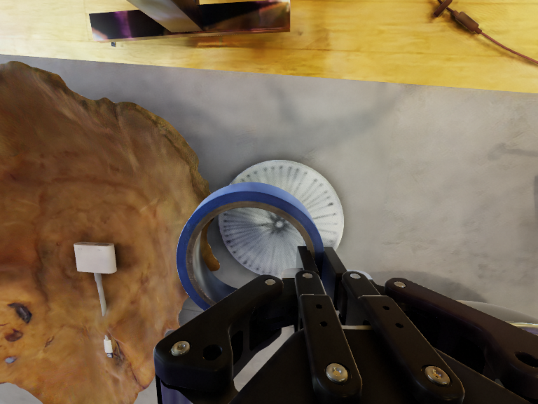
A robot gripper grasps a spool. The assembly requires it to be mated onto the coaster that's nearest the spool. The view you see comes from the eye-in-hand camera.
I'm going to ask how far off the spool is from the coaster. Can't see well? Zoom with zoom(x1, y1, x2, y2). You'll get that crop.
zoom(180, 100, 470, 390)
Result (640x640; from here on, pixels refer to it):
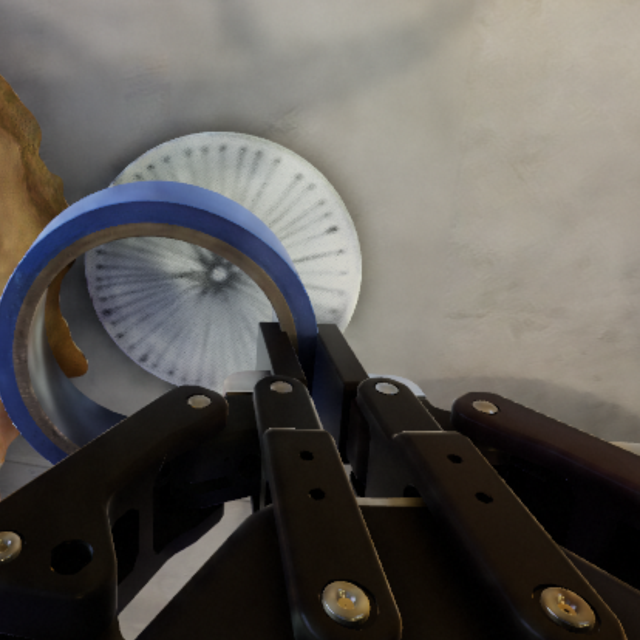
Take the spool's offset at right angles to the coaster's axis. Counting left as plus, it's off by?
14.3 mm
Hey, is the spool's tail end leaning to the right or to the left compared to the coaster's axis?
Right
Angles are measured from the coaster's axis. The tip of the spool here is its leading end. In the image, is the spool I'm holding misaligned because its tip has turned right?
No
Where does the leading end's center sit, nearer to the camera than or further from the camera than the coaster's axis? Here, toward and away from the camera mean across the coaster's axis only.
Further
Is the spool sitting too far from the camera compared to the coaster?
Yes
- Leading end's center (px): (159, 323)
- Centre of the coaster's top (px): (218, 273)
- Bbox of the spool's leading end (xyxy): [14, 180, 303, 445]
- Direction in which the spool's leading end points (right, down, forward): [0.00, -0.30, 0.95]
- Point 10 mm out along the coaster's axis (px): (216, 283)
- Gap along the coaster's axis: 33.4 mm
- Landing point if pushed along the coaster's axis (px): (175, 283)
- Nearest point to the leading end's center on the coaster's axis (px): (209, 312)
